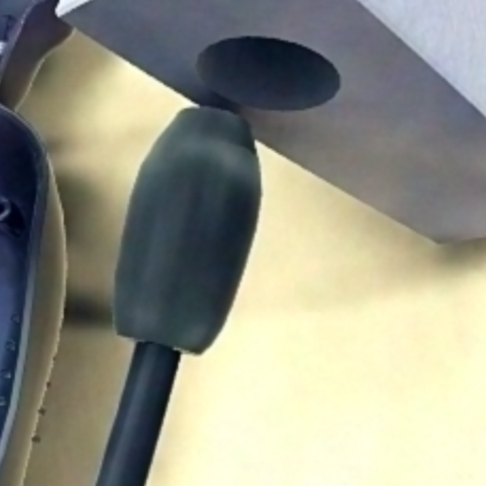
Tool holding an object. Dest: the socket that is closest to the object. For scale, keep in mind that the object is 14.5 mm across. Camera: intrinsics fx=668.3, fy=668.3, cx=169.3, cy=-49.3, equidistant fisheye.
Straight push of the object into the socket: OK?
No. Shift the object 5 mm to the right and 11 mm toward the viewer. Then guide it straight in.

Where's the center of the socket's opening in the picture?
[267, 77]

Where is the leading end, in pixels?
[214, 124]

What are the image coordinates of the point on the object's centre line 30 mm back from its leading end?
[154, 373]

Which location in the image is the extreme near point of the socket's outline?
[277, 38]

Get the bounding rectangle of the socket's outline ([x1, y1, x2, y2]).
[196, 36, 340, 111]

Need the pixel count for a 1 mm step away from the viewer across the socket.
4.6

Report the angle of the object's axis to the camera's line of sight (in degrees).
67°

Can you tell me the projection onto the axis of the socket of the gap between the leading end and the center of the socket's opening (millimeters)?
2 mm

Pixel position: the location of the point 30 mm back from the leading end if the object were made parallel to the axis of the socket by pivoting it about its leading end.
[155, 373]

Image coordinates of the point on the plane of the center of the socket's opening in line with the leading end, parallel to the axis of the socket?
[216, 111]

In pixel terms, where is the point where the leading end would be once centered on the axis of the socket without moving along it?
[265, 91]
